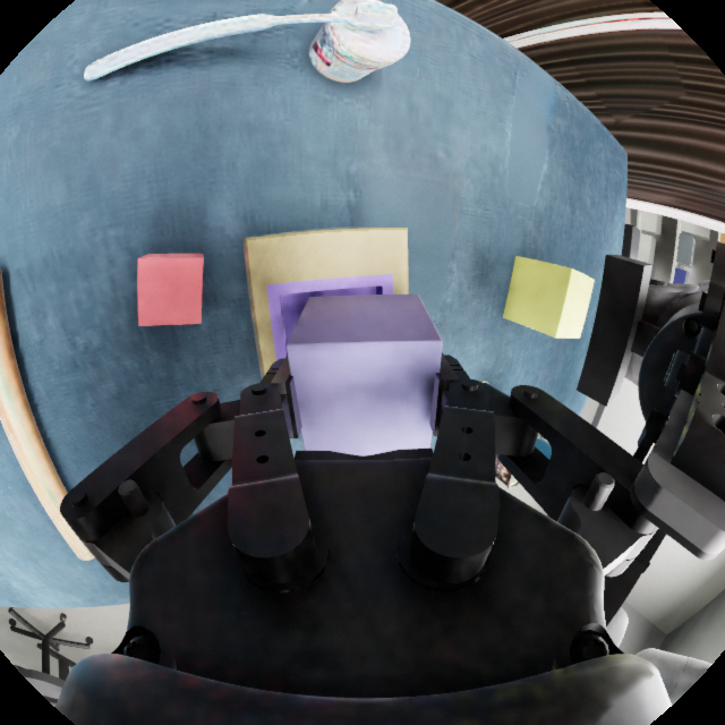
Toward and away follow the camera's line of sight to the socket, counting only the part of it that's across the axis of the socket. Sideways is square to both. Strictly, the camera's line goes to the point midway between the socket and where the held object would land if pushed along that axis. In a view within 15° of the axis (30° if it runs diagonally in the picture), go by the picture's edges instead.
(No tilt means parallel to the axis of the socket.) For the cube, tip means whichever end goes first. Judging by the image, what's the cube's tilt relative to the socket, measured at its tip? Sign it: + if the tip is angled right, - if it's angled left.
13.5°

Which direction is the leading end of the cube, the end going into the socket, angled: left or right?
right

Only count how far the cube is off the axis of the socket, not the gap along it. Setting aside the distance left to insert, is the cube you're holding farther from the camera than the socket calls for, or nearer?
Farther

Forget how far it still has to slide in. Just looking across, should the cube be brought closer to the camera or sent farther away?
closer

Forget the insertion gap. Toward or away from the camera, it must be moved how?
Toward the camera

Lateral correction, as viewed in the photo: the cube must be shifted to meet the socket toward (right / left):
Left

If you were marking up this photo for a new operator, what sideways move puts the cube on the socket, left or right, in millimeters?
Left, 12.3 mm

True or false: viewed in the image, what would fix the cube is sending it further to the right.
False
